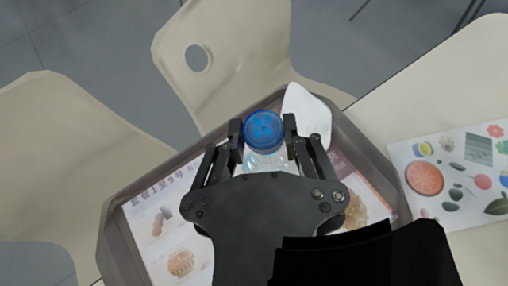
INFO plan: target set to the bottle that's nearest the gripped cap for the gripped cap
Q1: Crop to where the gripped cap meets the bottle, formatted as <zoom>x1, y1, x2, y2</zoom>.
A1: <zoom>200, 70, 300, 170</zoom>
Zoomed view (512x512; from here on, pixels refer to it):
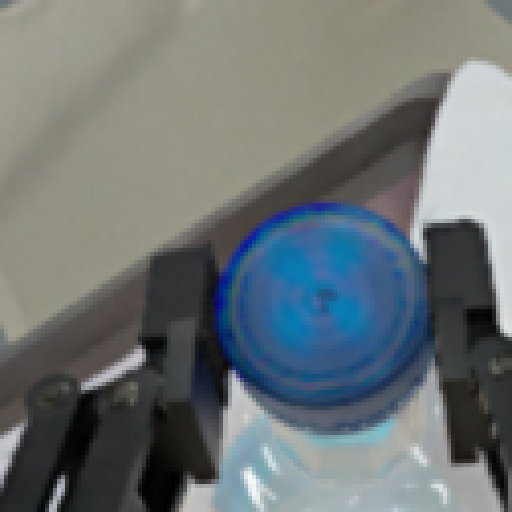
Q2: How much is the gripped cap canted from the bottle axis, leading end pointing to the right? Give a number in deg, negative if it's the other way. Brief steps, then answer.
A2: Leading end at (334, 337)
10 mm back along its center line: (326, 315)
If it were straight, that would be at (332, 312)
The difference has a component of 5.9 px to the left
At about 6.89 px/mm, that's 5.9 / 6.89 = 0.9 mm
Its rear end leans asin(0.9 / 10) = 5° that way, so its leading end points to the right
Final answer: +5
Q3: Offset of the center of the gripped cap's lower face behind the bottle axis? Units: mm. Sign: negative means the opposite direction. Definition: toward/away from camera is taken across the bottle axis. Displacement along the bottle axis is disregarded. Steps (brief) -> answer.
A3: Leading end at (334, 337), bottle at (345, 379)
Gap along the axis ≈ 9.5 mm
Pushed straight on, it lands at (336, 358)
Its miss has a component of 21.5 px away from the viewer
Scale that way ≈ 5.89 px/mm
Offset = 21.5 / 5.89 = 3.7 mm
Final answer: +3.7
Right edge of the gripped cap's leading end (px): (437, 326)
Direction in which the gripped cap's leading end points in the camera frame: [0.16, 0.29, 0.95]
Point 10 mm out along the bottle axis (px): (343, 357)
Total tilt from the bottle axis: 6°
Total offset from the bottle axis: 3.9 mm
